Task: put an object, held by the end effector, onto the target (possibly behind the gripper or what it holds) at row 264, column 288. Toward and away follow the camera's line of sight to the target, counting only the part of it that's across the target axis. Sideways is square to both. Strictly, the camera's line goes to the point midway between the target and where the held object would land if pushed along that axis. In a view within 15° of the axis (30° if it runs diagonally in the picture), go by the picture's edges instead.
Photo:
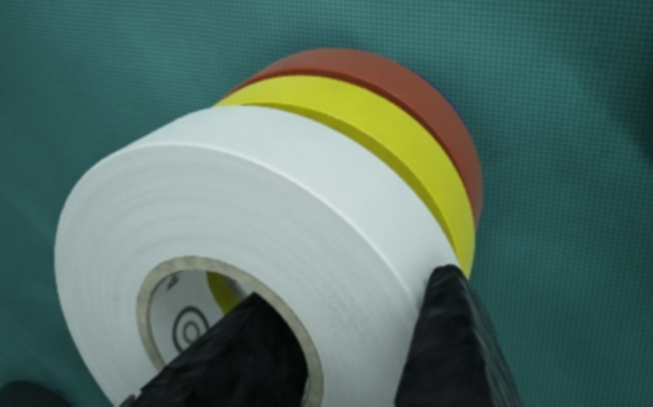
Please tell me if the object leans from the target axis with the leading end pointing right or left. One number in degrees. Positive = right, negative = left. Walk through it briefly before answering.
Leading end at (274, 291)
10 mm back along its center line: (249, 321)
If it were straight, that would be at (253, 322)
The difference has a component of 3.6 px left
At about 5.47 px/mm, that's 3.6 / 5.47 = 0.7 mm
Its back end leans asin(0.7 / 10) = 4° that way, so its leading end points right
Answer: 4

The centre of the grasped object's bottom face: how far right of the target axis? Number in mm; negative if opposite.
1.0

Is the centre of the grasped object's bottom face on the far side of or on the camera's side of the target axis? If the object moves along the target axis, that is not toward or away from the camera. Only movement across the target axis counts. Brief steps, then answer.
Leading end at (274, 291), target at (288, 264)
Gap along the axis ≈ 15.8 mm
Pushed straight on, it lands at (303, 250)
Its miss has a component of 20.4 px towards the camera
Scale that way ≈ 3.52 px/mm
Offset = 20.4 / 3.52 = 5.8 mm
Answer: Camera's side

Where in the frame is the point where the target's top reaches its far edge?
(221, 358)

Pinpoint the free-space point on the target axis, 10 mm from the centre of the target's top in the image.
(269, 289)

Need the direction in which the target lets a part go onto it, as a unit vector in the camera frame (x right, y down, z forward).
[0.36, -0.40, 0.84]
